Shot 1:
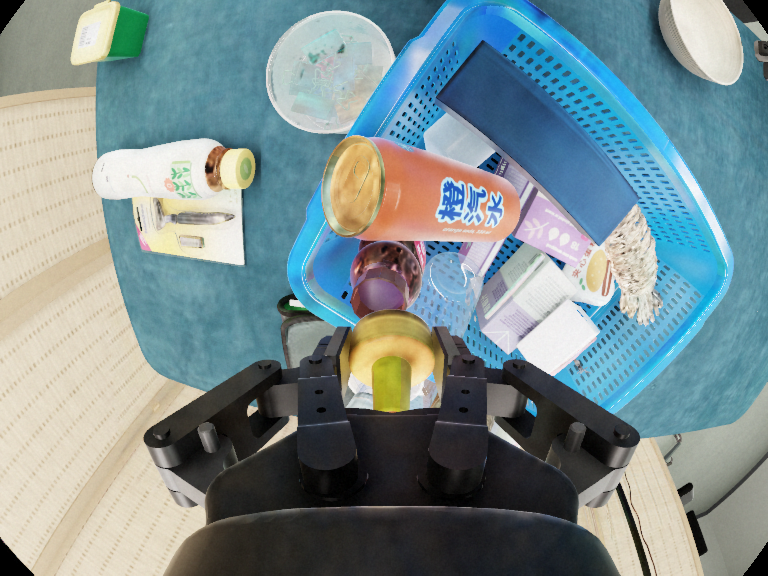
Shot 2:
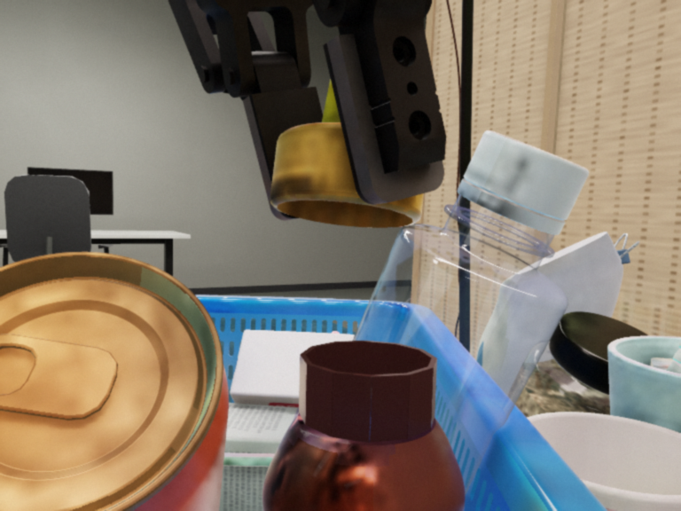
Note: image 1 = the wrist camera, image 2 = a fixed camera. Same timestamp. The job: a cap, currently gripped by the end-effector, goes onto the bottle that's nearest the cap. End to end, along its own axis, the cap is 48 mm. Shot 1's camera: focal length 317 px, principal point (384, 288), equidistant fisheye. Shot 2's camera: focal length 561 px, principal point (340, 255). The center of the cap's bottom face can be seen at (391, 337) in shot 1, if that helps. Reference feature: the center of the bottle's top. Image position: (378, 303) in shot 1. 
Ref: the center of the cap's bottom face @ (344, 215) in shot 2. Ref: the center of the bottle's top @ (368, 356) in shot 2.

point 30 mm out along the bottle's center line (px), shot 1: (370, 331)
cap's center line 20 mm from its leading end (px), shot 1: (391, 368)
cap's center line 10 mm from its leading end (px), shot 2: (348, 179)
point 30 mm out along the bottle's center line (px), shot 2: (371, 239)
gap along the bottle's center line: 36.0 mm
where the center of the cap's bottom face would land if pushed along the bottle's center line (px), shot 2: (341, 346)
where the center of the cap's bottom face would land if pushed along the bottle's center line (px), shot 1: (397, 303)
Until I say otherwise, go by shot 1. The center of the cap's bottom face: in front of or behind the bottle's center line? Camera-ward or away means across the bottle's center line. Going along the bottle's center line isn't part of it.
in front
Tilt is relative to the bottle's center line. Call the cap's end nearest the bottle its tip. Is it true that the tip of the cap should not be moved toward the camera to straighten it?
Yes
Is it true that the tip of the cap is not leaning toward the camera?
No
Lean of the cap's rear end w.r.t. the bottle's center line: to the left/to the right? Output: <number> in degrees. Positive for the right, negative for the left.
8
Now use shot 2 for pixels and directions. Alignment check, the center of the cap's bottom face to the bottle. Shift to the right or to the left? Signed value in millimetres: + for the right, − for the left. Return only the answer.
7.2
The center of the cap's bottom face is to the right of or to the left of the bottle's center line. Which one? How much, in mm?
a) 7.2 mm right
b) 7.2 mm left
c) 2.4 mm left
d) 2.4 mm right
b
